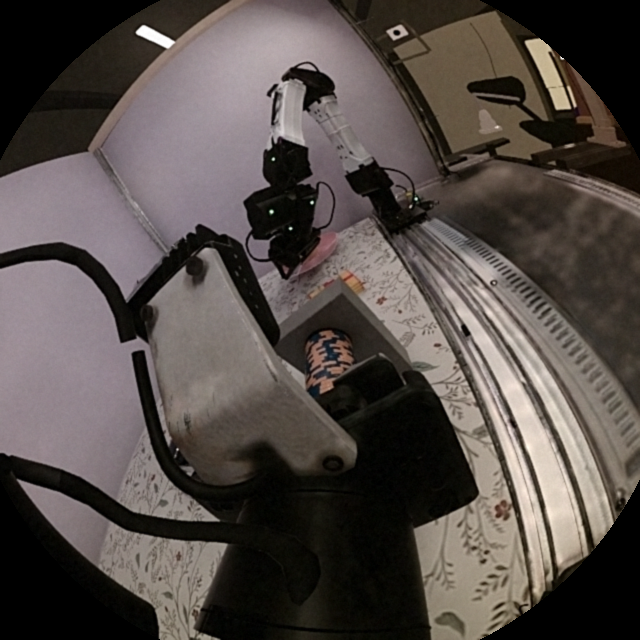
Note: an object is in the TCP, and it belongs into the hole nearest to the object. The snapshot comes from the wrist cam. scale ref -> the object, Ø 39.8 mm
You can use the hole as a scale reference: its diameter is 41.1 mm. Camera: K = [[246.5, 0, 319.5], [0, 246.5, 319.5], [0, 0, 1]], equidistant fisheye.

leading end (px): (328, 351)
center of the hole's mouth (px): (328, 346)
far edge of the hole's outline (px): (329, 363)
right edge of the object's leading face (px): (352, 349)
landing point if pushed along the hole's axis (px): (328, 346)
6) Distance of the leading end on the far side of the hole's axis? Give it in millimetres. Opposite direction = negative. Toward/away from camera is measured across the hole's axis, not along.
-0.2
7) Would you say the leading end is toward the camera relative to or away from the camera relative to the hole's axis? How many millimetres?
0.2 mm toward
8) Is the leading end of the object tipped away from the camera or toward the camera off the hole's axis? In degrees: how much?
9.0° away
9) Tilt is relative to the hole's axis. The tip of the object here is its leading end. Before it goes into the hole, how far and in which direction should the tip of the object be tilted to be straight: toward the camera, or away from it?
9.0° toward the camera
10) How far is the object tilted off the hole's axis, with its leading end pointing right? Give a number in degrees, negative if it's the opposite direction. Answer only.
-4.3
